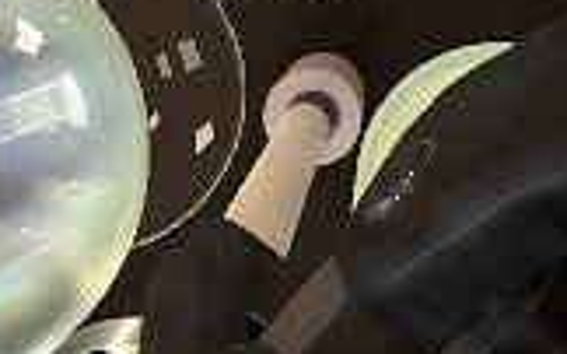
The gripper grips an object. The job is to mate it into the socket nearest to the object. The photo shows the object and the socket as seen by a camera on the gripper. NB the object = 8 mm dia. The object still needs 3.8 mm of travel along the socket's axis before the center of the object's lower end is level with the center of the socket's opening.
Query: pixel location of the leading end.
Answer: [305, 126]
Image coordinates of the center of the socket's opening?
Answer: [312, 117]
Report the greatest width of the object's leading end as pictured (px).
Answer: 46 px
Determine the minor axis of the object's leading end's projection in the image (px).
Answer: 45 px
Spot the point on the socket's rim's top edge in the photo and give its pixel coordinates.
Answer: [312, 89]
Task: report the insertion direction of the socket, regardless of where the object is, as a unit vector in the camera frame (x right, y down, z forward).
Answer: [0.01, 0.01, 1.00]
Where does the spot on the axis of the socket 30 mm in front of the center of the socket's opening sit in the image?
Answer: [306, 132]
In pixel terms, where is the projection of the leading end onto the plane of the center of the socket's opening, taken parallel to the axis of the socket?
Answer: [306, 124]
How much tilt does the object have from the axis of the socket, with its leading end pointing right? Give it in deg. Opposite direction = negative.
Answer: 1
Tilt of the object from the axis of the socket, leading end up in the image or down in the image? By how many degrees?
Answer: Up, 1°
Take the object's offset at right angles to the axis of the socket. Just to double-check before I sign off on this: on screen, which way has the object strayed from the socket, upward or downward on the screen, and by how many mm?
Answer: Downward, 1.2 mm
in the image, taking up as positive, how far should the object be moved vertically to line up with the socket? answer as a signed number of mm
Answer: +1.2 mm
